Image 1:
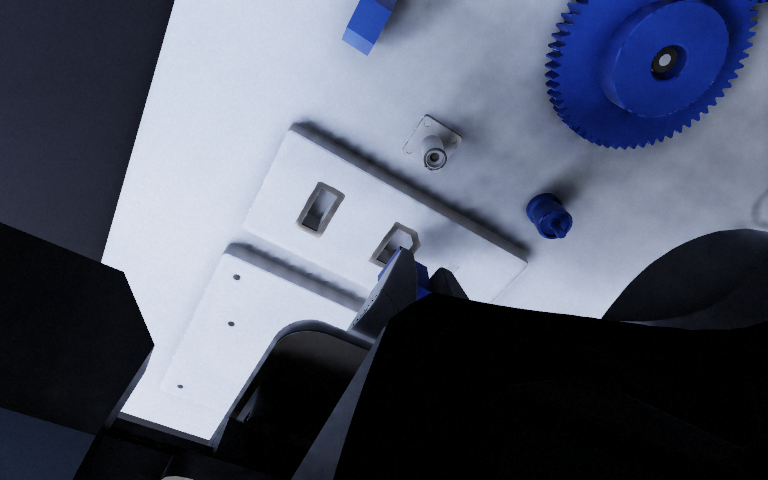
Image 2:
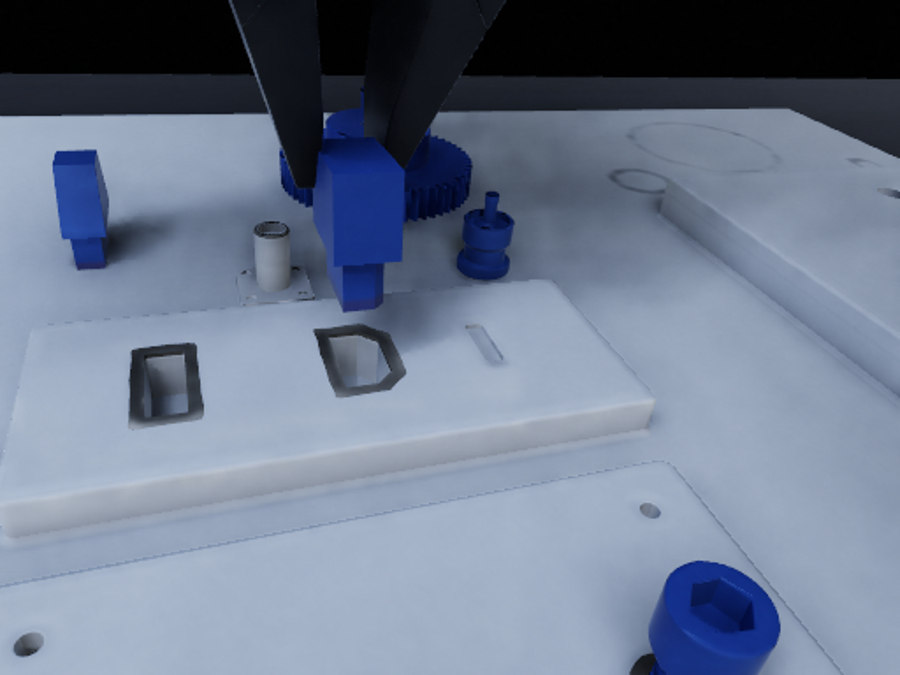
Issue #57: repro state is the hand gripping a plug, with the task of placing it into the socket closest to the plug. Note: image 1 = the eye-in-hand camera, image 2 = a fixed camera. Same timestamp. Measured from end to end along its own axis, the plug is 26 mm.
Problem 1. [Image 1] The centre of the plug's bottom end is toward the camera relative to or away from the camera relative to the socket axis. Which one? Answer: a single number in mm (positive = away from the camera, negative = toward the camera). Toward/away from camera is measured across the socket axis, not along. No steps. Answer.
-2.0
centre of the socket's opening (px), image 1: (396, 249)
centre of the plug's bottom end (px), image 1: (396, 265)
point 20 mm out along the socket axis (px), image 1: (397, 277)
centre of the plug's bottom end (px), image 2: (355, 290)
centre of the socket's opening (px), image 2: (361, 356)
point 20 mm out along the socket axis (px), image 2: (363, 270)
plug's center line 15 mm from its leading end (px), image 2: (355, 216)
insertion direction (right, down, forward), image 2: [-0.09, 0.83, 0.55]
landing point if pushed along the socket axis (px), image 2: (353, 352)
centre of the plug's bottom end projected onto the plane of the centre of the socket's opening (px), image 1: (396, 245)
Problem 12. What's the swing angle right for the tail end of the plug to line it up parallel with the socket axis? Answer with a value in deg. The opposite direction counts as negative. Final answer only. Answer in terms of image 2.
1.2
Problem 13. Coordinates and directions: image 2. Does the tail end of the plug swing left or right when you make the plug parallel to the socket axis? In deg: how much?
1.2° right
